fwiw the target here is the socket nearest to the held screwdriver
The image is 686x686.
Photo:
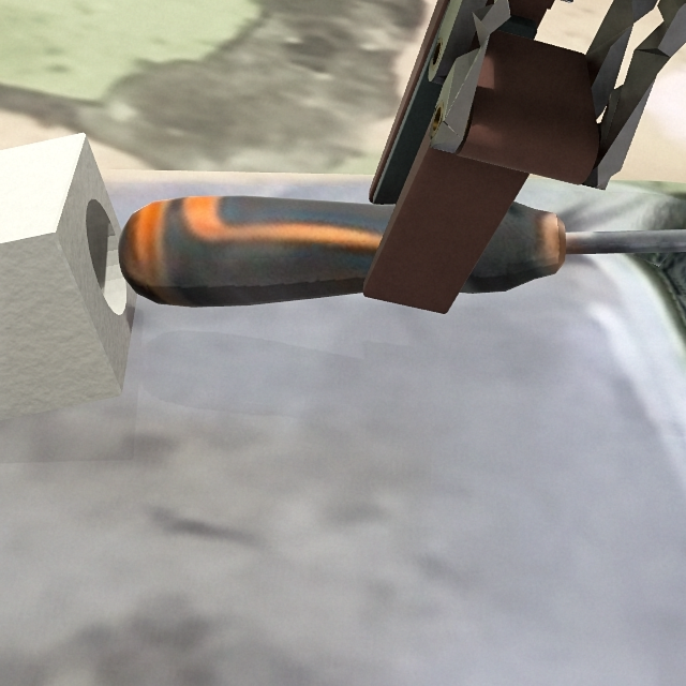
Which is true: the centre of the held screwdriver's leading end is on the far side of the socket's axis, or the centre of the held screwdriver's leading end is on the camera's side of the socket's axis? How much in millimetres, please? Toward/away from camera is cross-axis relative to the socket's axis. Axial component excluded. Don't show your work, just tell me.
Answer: 0.1 mm to the camera's side
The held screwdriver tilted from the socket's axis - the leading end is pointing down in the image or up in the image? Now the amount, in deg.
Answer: 10° up
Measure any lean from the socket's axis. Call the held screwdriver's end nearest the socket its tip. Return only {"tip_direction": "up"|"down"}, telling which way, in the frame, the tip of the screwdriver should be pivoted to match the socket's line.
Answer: {"tip_direction": "down"}
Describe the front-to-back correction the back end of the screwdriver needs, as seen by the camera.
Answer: Leaning away from the camera
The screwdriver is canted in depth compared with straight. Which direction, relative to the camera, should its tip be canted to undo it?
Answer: Toward the camera
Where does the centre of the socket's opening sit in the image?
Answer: [107, 257]
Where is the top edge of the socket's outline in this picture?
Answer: [93, 198]
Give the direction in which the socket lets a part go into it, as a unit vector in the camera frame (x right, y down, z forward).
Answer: [-0.98, 0.20, 0.03]
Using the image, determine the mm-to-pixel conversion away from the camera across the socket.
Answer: 1.0
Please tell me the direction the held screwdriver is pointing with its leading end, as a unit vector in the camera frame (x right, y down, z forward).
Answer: [-0.99, 0.02, 0.10]
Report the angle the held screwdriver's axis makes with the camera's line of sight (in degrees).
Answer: 71
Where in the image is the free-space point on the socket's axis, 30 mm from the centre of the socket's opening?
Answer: [221, 233]
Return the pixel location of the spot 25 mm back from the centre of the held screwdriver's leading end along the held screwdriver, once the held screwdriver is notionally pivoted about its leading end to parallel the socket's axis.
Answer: [219, 233]
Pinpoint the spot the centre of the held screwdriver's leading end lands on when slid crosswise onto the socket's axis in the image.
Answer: [123, 253]
